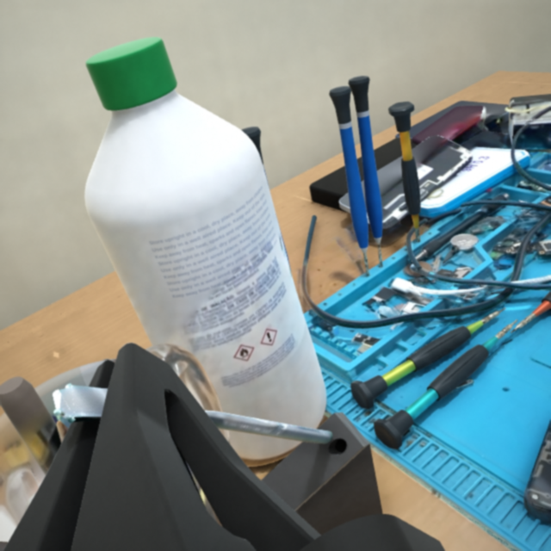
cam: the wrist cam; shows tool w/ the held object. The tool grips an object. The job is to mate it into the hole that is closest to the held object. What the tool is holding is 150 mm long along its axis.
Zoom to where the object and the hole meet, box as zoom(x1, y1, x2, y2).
zoom(290, 370, 390, 470)
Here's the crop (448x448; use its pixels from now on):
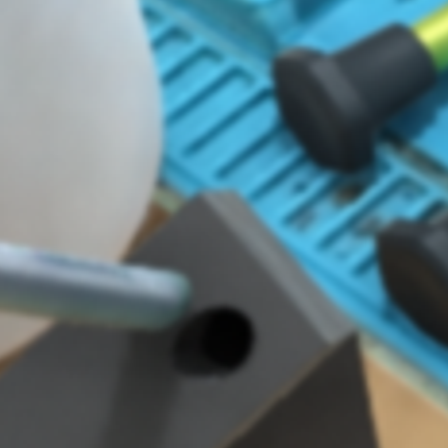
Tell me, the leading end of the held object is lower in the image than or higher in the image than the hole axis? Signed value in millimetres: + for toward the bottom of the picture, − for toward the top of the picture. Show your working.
Leading end at (169, 302), hole at (212, 344)
Gap along the axis ≈ 0.4 mm
Pushed straight in, it lands at (170, 302)
Its miss has a component of 41.3 px toward the top of the picture
Scale that way ≈ 11.49 px/mm
Offset = 41.3 / 11.49 = 3.6 mm
Answer: -3.6
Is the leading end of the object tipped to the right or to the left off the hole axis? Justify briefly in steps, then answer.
Leading end at (169, 302)
30 mm back along its center line: (49, 281)
If it were straight, that would be at (103, 320)
The difference has a component of 54.6 px to the left
At about 12.22 px/mm, that's 54.6 / 12.22 = 4.5 mm
Its rear end leans asin(4.5 / 30) = 9° that way, so its leading end points to the right
Answer: Right
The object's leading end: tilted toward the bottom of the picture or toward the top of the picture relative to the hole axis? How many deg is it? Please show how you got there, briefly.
Leading end at (169, 302)
30 mm back along its center line: (49, 281)
If it were straight, that would be at (103, 320)
The difference has a component of 38.0 px toward the top of the picture
At about 12.97 px/mm, that's 38.0 / 12.97 = 2.9 mm
Its rear end leans asin(2.9 / 30) = 6° that way, so its leading end points toward the bottom of the picture
Answer: Down, 6°
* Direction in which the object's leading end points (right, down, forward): [0.40, 0.31, 0.86]
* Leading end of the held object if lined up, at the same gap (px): (212, 344)
